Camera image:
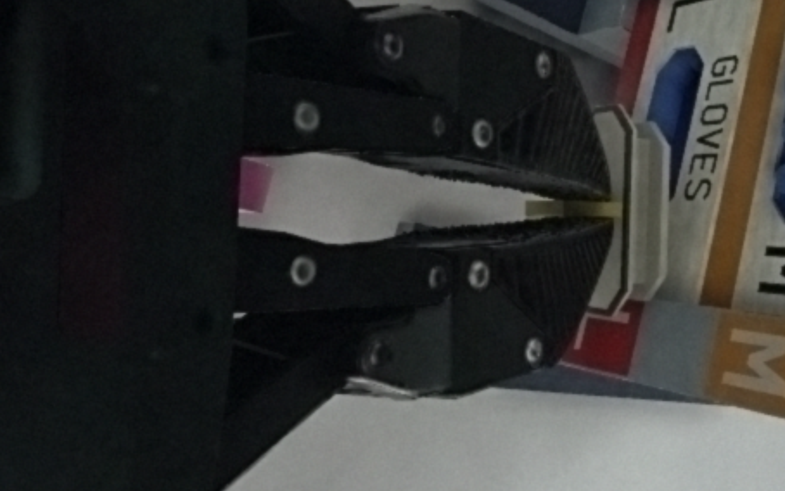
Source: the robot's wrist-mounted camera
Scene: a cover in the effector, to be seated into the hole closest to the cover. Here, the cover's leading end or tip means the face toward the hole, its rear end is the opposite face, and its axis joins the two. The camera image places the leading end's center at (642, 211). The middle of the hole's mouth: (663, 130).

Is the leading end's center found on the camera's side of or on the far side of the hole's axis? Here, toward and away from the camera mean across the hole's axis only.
Camera's side
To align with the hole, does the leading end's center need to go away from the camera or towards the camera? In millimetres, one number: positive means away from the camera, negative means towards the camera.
21.4
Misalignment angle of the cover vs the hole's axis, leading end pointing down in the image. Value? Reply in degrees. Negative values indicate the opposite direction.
-13
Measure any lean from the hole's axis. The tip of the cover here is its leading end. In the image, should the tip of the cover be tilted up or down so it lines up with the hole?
down
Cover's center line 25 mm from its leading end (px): (558, 208)
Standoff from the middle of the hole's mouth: 11.1 mm
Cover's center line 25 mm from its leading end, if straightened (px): (563, 186)
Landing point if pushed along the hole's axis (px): (673, 220)
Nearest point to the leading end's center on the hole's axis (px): (634, 118)
